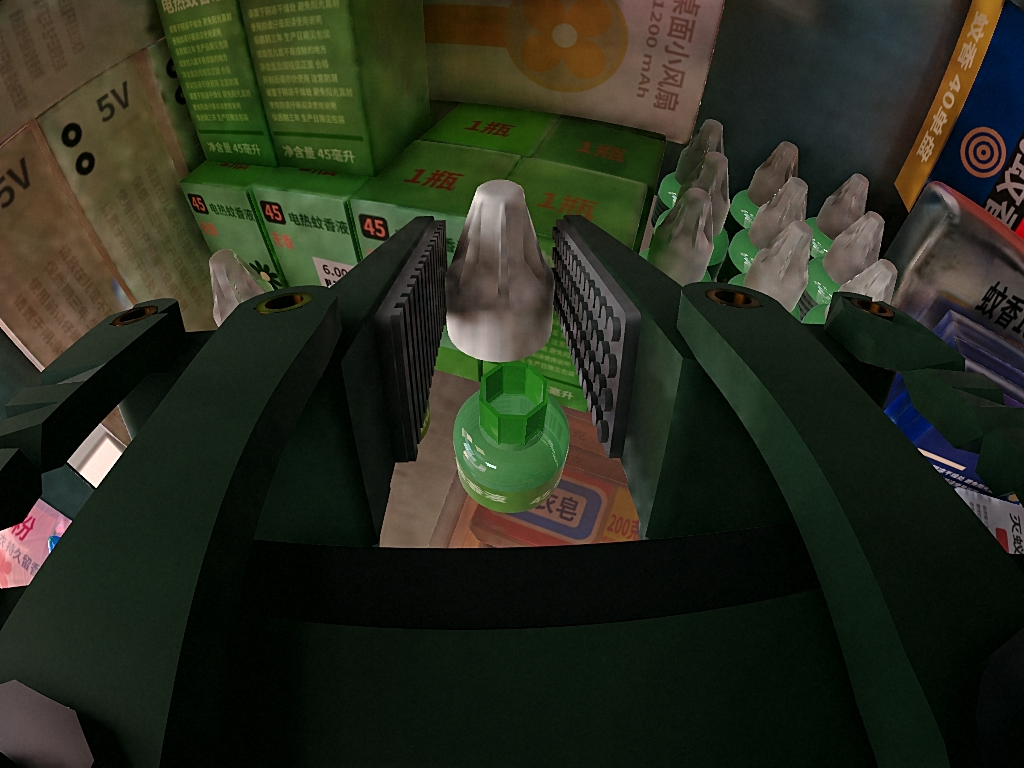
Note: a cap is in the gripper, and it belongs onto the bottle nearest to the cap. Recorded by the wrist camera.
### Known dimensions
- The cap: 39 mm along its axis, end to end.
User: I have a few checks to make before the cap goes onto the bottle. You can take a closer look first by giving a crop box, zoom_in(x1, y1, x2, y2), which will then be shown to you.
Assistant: zoom_in(280, 130, 670, 520)
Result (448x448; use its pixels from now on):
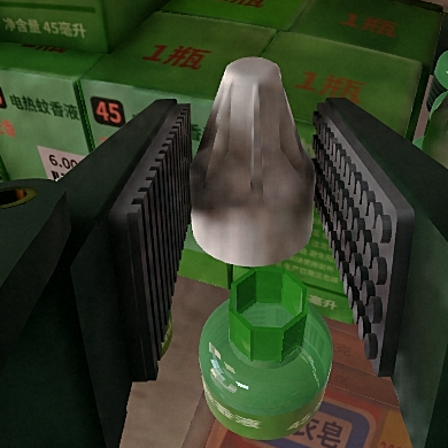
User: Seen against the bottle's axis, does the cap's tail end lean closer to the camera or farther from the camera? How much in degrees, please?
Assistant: Farther, 6°
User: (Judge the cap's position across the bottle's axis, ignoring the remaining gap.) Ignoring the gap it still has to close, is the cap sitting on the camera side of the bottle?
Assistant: No
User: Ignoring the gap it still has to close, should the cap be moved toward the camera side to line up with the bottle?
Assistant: Yes
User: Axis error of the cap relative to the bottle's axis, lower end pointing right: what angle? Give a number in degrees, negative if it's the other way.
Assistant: +1
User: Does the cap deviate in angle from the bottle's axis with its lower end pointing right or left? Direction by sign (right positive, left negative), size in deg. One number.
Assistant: +1
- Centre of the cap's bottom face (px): (252, 224)
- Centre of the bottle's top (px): (268, 298)
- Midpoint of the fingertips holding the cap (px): (251, 152)
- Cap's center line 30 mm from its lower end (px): (252, 108)
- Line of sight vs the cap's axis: 48°
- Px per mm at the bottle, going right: 3.9
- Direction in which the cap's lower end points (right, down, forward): [-0.02, 0.66, 0.75]
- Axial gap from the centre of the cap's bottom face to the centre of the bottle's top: 25.8 mm
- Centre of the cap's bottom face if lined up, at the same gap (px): (271, 233)
